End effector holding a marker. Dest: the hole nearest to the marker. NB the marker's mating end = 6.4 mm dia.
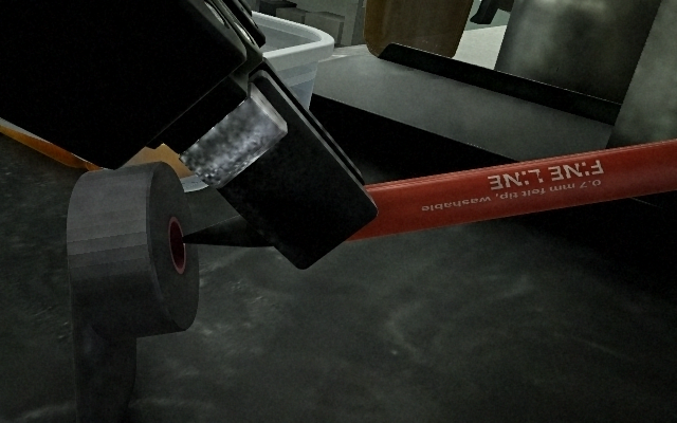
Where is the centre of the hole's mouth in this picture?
(177, 245)

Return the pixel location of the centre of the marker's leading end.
(181, 240)

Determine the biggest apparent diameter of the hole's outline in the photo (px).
48

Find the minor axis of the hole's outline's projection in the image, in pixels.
13

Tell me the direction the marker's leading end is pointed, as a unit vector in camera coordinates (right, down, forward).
[-0.99, 0.15, -0.07]

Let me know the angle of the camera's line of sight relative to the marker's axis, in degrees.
78.5

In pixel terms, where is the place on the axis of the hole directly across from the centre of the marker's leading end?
(186, 243)

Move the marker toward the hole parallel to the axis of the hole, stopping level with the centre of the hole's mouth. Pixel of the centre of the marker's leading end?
(172, 241)

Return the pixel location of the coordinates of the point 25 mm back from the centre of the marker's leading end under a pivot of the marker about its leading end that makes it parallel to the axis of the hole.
(293, 224)

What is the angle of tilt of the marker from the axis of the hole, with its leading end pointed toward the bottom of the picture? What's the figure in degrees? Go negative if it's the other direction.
0.6

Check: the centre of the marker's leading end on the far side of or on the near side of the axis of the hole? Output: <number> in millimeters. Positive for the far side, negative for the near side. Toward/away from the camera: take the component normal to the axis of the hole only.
-3.3

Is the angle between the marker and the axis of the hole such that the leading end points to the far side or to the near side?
Near side

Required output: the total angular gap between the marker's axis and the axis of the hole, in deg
2.9
